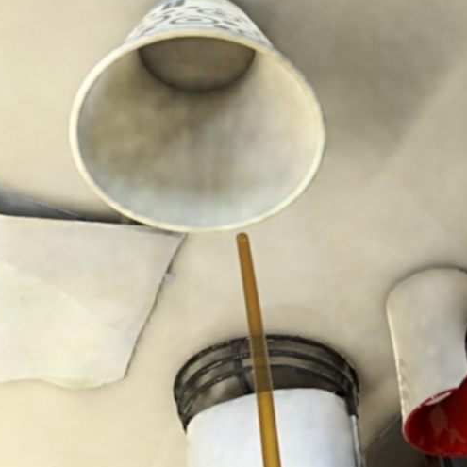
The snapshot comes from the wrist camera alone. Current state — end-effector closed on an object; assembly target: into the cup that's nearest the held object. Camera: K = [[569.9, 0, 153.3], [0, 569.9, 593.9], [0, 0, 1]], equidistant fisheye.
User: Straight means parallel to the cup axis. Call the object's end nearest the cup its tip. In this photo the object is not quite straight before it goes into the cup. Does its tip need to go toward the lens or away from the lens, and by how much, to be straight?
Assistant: Toward the lens, 4°

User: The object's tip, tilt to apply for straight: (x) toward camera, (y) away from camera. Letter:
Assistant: x

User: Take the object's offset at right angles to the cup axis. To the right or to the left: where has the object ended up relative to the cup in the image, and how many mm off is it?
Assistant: To the right, 12.7 mm

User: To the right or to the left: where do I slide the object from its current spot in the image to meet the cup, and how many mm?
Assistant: To the left, 12.7 mm

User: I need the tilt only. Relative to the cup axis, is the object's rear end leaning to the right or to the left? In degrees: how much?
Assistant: 2° right

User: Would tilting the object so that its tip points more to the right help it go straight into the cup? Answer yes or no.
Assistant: yes

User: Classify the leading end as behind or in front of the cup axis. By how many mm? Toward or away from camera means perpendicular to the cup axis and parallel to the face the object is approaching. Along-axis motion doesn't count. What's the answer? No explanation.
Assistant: 33.1 mm behind
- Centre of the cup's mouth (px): x=199, y=141
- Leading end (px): x=242, y=236
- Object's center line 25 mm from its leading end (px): x=248, y=276
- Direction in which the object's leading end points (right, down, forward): [0.01, -0.94, 0.34]
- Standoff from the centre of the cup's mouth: 16.5 mm
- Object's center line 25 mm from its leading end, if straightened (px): x=245, y=281
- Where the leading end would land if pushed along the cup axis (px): x=239, y=211
